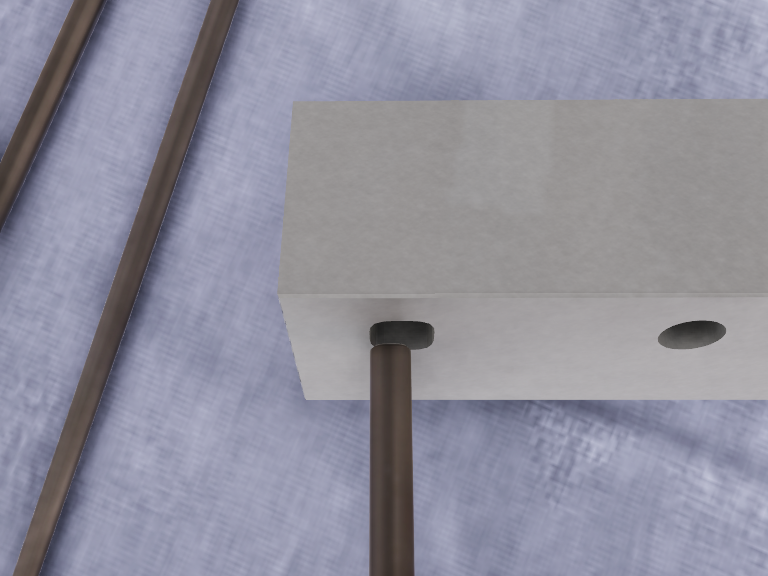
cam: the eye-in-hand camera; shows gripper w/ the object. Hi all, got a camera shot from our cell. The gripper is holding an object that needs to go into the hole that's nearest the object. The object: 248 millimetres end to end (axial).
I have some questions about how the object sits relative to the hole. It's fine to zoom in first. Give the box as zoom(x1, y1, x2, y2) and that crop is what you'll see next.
zoom(250, 250, 520, 520)
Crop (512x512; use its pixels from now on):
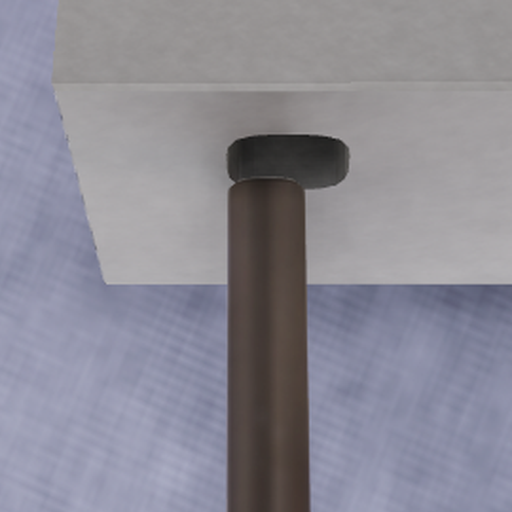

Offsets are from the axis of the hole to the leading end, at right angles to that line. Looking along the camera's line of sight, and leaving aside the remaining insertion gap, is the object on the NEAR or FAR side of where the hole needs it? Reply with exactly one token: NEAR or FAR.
FAR
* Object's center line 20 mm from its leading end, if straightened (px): [266, 431]
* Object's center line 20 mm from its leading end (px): [267, 436]
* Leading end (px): [266, 188]
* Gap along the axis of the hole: 1.3 mm
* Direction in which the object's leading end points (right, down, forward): [0.00, -0.90, 0.43]

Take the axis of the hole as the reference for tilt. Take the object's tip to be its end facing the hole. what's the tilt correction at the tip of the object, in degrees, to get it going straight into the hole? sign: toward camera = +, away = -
-4°

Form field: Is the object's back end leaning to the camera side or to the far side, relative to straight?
The back end leans 4° to the far side.
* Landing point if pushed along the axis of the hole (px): [266, 173]
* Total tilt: 4 degrees
